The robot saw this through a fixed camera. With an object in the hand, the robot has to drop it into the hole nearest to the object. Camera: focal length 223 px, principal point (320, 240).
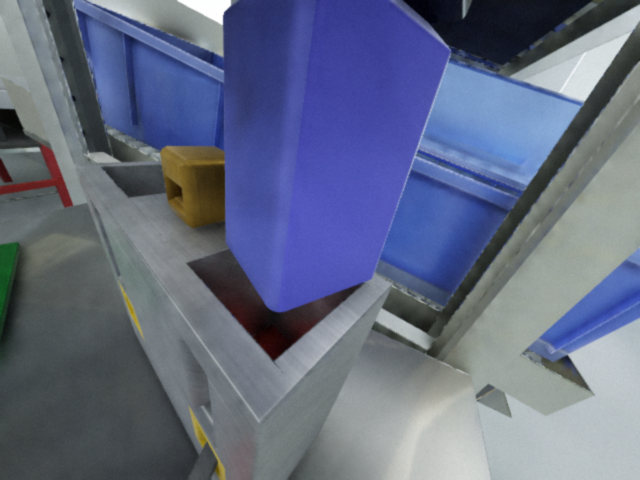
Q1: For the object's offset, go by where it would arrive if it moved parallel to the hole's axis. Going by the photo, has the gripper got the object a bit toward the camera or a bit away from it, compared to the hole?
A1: A bit away from the camera, 6 mm.
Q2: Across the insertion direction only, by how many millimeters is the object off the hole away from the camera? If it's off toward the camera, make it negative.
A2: +6 mm
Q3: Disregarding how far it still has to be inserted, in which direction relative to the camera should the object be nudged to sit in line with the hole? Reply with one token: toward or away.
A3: toward
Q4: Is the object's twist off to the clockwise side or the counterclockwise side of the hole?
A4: clockwise
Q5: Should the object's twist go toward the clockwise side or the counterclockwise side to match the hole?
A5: counterclockwise
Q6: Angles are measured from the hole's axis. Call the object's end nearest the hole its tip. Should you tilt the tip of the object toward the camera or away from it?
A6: away
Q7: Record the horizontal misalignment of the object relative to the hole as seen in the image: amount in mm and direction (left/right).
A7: 6 mm right
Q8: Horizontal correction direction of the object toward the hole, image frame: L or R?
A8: L
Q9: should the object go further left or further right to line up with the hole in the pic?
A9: further left
